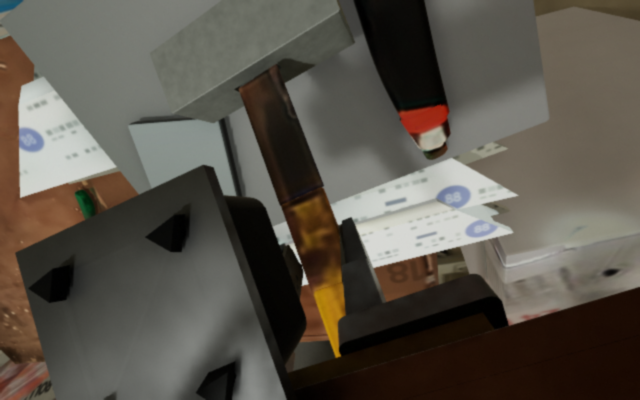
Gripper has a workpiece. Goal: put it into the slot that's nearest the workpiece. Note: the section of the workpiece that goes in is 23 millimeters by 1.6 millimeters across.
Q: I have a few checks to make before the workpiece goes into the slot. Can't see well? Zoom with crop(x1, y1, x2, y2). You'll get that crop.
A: crop(160, 0, 440, 280)
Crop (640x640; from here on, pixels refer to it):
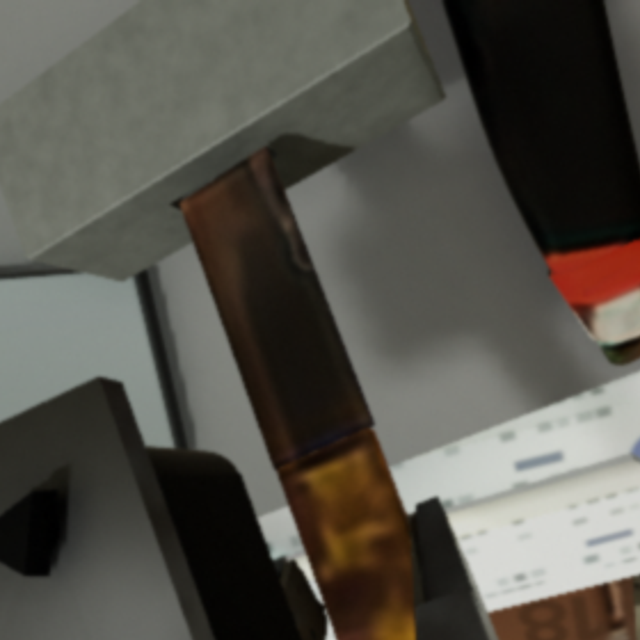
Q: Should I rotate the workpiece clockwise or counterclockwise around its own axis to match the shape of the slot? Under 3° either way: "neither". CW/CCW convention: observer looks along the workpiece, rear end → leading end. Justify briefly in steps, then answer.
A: Across its leading end, its midline runs from (181, 203) to (265, 147)
Matched to the slot, that would run from (181, 202) to (266, 147)
So it's rolled about 1° counterclockwise
=> neither
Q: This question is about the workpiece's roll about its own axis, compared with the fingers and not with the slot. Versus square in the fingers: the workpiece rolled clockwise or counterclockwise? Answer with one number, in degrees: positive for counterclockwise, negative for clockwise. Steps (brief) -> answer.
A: Across its leading end, its midline runs from (181, 203) to (265, 147)
Square in the fingers, that would run from (176, 199) to (269, 152)
So it's rolled about 9° counterclockwise
=> 9
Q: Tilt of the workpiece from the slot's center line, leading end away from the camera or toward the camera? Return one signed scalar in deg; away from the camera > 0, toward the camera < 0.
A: 7
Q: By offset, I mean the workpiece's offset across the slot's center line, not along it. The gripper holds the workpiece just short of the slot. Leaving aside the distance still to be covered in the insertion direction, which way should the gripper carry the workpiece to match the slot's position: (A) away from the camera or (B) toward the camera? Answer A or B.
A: A
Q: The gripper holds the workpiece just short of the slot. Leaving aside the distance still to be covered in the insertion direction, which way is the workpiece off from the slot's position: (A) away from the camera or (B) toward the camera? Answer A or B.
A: B
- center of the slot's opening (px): (223, 180)
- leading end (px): (222, 176)
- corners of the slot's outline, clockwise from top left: (168, 204), (266, 145), (278, 155), (183, 211)
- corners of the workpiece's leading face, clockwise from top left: (179, 201), (263, 145), (267, 149), (183, 204)
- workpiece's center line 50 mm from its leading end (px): (302, 390)
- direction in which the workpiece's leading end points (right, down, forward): [-0.35, -0.92, 0.16]
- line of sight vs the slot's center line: 63°
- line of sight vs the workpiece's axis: 56°
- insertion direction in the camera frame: [-0.36, -0.93, 0.03]
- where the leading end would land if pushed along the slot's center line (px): (213, 151)
